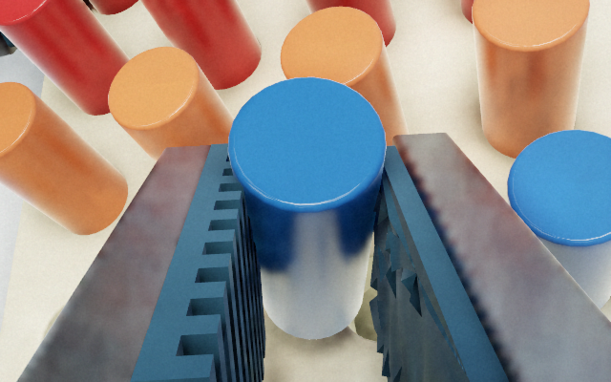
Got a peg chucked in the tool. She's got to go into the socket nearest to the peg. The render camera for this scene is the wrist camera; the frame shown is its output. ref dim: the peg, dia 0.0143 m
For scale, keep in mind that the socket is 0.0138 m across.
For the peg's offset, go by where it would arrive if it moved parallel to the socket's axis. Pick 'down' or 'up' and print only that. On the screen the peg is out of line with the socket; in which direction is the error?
down

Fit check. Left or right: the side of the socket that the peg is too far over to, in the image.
Left

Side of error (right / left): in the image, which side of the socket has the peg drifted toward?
Left

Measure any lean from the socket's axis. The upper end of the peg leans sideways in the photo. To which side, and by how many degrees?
Right, 14°

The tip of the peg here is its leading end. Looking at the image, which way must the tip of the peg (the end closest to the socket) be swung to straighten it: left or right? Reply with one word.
right

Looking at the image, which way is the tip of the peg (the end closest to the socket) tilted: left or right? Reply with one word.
left
